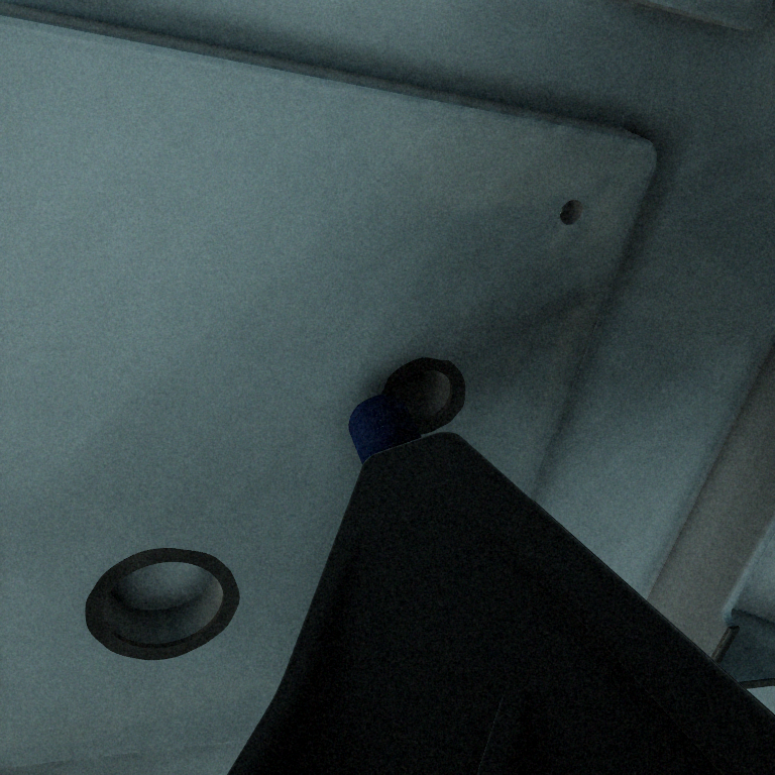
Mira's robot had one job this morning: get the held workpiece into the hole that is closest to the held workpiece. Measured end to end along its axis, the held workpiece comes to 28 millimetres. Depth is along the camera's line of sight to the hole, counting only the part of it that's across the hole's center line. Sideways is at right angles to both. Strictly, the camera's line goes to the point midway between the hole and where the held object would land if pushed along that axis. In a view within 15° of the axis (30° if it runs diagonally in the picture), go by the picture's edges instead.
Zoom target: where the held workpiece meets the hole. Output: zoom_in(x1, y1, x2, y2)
zoom_in(200, 240, 540, 580)
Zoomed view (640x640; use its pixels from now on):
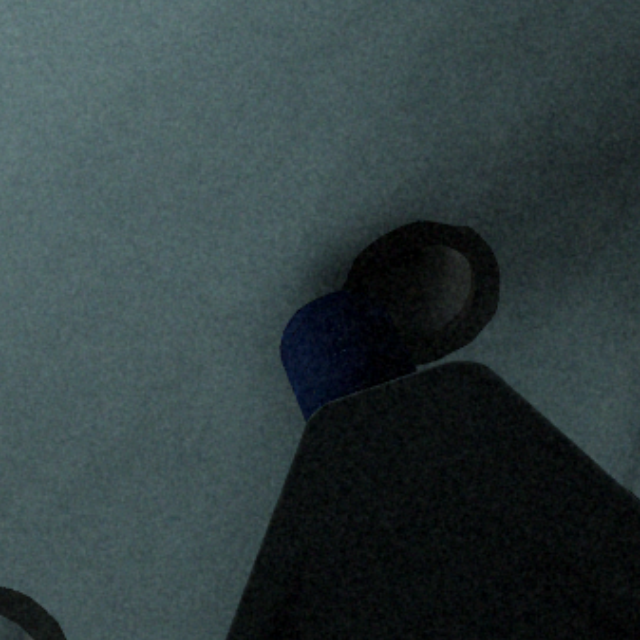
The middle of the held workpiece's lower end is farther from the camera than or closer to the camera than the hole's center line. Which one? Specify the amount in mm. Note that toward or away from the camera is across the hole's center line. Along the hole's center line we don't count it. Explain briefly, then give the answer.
Leading end at (334, 336), hole at (420, 296)
Gap along the axis ≈ 5.1 mm
Pushed straight in, it lands at (314, 298)
Its miss has a component of 52.0 px closer to the camera
Scale that way ≈ 10.85 px/mm
Offset = 52.0 / 10.85 = 4.8 mm
Final answer: 4.8 mm closer
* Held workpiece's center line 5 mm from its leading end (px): (352, 376)
